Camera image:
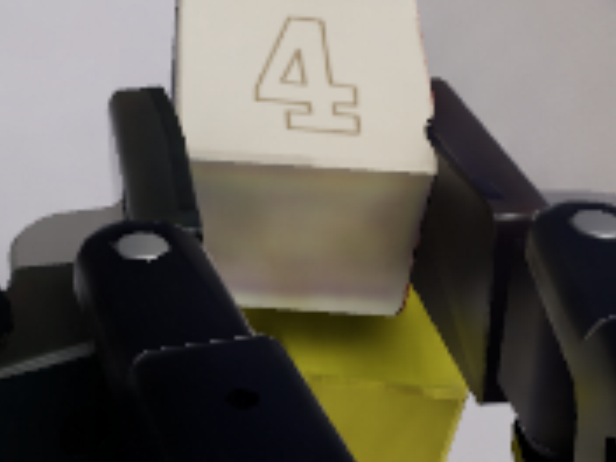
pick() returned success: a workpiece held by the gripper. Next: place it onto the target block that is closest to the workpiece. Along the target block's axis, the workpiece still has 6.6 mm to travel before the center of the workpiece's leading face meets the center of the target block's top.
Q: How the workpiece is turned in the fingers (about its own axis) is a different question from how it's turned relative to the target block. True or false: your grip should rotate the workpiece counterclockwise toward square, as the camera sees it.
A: True
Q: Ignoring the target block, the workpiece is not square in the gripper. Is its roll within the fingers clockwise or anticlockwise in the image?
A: Clockwise
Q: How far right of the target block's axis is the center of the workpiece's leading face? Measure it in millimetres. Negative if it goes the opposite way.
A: -10.0
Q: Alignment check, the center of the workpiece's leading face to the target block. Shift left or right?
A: Right
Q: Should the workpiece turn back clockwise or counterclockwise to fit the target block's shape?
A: clockwise
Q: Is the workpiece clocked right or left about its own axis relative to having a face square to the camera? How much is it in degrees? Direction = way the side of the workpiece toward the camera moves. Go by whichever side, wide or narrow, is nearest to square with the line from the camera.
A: Right, 10 degrees
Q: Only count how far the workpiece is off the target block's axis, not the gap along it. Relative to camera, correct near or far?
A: Near
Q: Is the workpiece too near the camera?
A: No
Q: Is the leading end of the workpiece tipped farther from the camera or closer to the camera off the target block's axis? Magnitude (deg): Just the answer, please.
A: Farther, 3 degrees
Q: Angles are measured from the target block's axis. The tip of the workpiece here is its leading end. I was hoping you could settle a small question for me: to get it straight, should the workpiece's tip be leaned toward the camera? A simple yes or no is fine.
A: Yes
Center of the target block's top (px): (344, 281)
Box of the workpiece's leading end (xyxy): [162, 121, 404, 320]
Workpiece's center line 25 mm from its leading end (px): (298, 83)
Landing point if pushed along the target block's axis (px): (272, 246)
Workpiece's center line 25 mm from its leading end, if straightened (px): (300, 76)
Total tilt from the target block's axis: 3 degrees
